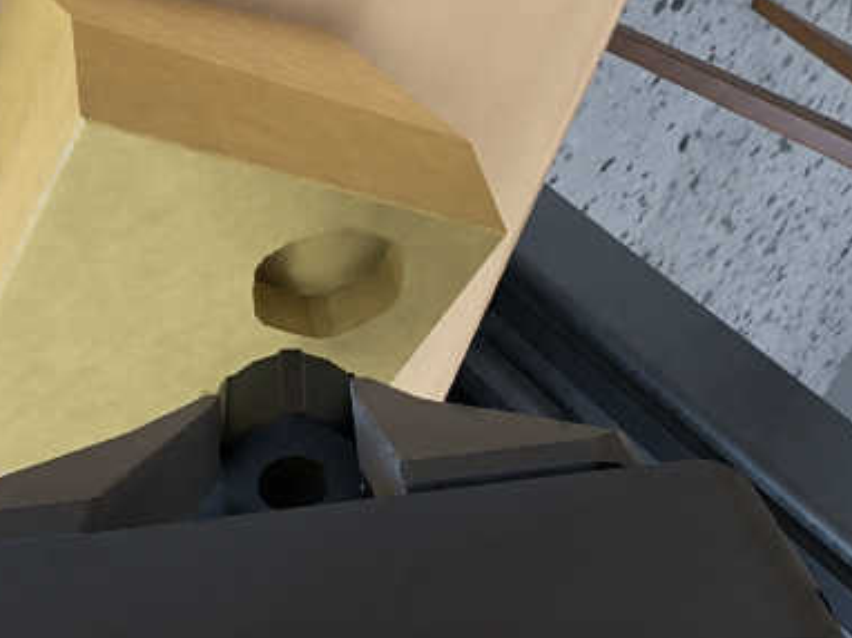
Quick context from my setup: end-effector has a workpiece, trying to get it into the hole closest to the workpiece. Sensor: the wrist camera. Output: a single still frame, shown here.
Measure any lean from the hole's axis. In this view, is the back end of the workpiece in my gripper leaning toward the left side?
Yes
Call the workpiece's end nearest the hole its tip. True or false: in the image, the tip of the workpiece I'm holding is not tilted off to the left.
True
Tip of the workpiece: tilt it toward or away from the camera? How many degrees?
Toward, 16°
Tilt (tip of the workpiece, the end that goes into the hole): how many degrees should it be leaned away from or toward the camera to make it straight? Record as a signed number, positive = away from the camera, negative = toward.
-16°
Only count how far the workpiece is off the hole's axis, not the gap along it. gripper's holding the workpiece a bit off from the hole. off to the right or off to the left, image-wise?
to the left
